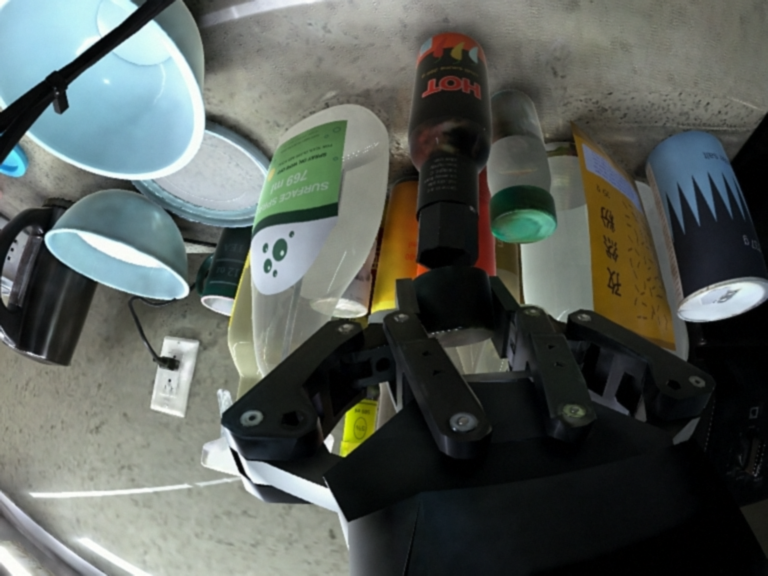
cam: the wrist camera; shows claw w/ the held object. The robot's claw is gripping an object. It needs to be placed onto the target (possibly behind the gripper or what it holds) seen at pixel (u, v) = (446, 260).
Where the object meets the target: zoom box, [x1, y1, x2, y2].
[380, 210, 550, 380]
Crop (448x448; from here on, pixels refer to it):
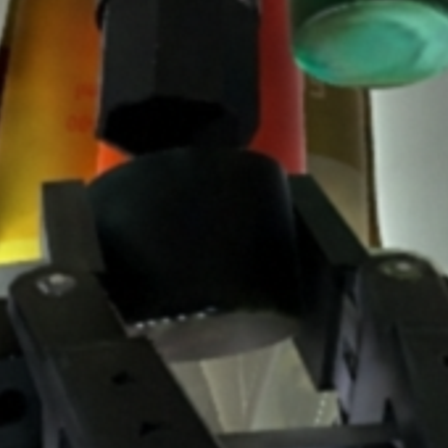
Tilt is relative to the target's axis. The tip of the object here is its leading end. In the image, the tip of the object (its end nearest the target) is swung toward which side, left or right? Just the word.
left
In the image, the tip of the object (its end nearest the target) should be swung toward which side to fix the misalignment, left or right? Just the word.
right
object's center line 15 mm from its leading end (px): (194, 276)
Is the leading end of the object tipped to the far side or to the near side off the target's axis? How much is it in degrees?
1.3° to the near side
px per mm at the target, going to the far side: 2.6
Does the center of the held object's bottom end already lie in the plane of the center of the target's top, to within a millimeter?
no
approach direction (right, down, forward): [0.10, -0.93, 0.36]
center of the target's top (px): (175, 131)
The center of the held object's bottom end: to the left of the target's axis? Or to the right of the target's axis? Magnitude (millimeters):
1.8 mm right
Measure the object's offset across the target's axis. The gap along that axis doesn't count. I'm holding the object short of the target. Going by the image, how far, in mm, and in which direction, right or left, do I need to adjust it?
1.8 mm, left
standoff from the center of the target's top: 11.1 mm
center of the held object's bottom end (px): (183, 188)
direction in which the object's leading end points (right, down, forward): [-0.05, -0.93, 0.36]
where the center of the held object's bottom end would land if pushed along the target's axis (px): (186, 127)
